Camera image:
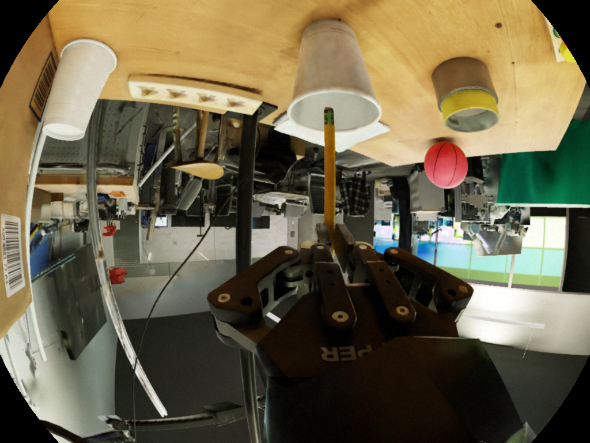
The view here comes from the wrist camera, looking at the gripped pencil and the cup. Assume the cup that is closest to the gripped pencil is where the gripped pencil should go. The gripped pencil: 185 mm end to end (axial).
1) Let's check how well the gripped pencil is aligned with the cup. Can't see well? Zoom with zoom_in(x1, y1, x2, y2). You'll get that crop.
zoom_in(220, 0, 420, 200)
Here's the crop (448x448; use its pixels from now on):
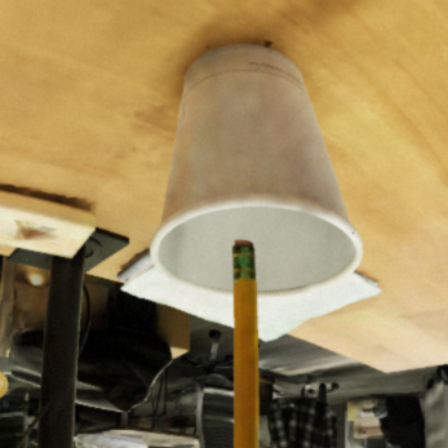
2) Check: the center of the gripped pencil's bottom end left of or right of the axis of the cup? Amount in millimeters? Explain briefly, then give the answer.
Leading end at (243, 240), cup at (256, 259)
Gap along the axis ≈ 0.1 mm
Pushed straight in, it lands at (243, 240)
Its miss has a component of 12.6 px left
Scale that way ≈ 2.49 px/mm
Offset = 12.6 / 2.49 = 5.1 mm
Final answer: left, 5.1 mm
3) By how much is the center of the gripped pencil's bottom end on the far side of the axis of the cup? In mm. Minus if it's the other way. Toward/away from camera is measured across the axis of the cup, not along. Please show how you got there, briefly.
Leading end at (243, 240), cup at (256, 259)
Gap along the axis ≈ 0.1 mm
Pushed straight in, it lands at (243, 240)
Its miss has a component of 19.3 px closer to the camera
Scale that way ≈ 1.13 px/mm
Offset = 19.3 / 1.13 = 17.1 mm
Final answer: -17.1
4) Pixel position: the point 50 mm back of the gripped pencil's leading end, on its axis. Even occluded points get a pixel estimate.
(245, 361)
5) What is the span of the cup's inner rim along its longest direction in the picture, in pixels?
198 px
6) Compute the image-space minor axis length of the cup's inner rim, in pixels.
89 px
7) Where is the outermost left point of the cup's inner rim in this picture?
(158, 262)
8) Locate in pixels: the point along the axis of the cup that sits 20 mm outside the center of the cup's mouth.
(258, 302)
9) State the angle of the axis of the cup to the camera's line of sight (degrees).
63°
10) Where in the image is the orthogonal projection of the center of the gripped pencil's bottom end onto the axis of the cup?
(256, 259)
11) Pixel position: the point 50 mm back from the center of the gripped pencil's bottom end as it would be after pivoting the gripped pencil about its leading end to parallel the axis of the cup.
(246, 362)
